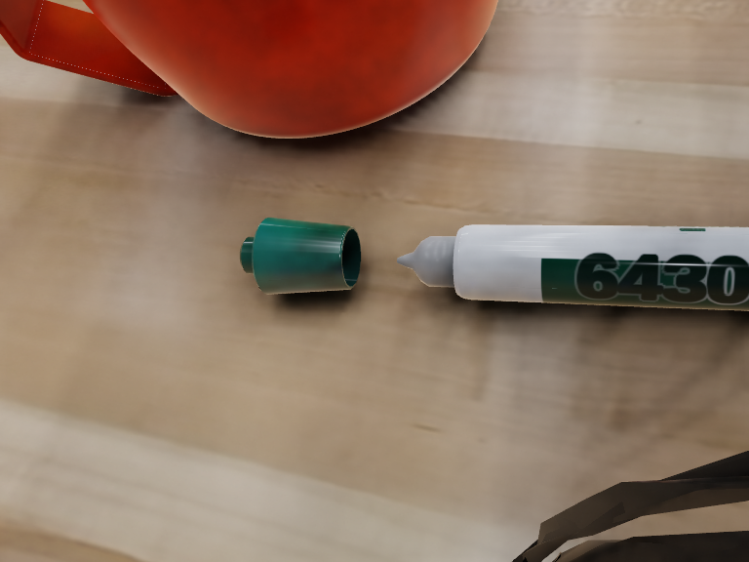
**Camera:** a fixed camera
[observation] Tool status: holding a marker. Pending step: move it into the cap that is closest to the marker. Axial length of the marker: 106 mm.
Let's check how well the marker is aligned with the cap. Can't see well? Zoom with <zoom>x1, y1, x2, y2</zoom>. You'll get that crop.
<zoom>330, 110, 620, 400</zoom>
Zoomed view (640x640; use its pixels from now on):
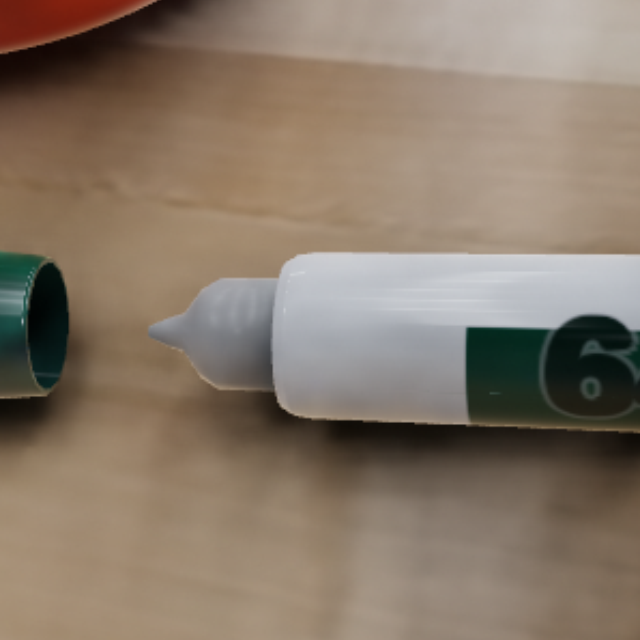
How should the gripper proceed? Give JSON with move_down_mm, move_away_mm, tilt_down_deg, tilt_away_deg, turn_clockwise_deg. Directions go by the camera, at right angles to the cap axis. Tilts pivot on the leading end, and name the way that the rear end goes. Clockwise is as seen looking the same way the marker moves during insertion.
{"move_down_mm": -0.4, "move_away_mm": 0.3, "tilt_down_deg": 0, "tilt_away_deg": 0, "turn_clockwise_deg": 0}
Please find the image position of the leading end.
(149,331)
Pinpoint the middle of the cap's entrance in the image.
(48,325)
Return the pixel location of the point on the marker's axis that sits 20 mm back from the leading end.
(333,336)
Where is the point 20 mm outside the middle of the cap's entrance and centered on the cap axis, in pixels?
(226,330)
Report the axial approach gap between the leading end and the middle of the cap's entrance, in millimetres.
11.6 mm
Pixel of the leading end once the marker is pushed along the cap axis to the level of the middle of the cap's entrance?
(47,329)
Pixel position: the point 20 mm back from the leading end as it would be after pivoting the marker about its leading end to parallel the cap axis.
(333,336)
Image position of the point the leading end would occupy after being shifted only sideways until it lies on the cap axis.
(150,328)
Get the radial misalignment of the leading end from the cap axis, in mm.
0.4 mm
